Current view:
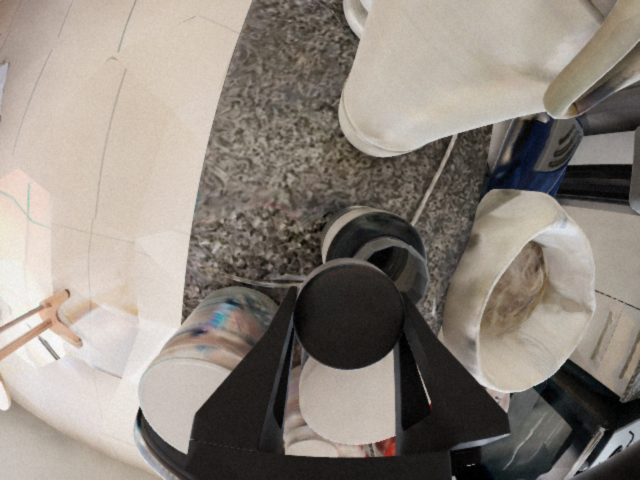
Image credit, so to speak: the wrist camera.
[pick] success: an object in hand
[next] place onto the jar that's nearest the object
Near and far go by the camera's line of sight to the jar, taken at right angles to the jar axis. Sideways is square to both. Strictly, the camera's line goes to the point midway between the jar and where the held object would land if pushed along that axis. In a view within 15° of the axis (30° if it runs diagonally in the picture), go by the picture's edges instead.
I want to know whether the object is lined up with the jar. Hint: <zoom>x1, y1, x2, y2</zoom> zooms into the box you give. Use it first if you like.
<zoom>240, 150, 510, 420</zoom>
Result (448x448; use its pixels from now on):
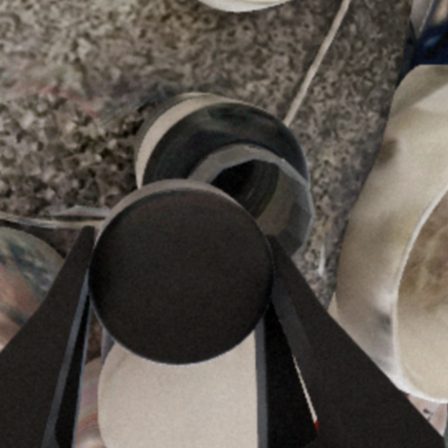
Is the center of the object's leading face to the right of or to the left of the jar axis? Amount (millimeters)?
Left, 25.3 mm
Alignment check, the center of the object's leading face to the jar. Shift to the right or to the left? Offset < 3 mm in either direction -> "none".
Right
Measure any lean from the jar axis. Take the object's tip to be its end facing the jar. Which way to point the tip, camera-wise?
Toward the camera.
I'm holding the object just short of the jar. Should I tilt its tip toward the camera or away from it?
Toward the camera.
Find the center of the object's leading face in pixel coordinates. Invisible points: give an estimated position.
(176, 260)
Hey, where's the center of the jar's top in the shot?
(253, 220)
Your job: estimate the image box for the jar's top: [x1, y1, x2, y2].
[187, 155, 314, 281]
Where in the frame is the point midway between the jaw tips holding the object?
(178, 242)
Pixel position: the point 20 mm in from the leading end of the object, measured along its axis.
(184, 284)
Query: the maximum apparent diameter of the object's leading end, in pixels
164 px
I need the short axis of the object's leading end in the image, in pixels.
156 px
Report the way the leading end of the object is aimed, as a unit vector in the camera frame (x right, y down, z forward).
[0.00, -0.07, 1.00]
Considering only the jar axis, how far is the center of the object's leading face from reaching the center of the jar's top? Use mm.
11.9 mm
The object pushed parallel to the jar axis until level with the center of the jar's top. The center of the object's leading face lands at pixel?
(172, 245)
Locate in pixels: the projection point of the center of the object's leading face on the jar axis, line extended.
(264, 233)
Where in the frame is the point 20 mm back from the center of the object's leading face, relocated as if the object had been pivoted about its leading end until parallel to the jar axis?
(187, 291)
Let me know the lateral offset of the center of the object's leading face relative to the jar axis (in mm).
26.2 mm
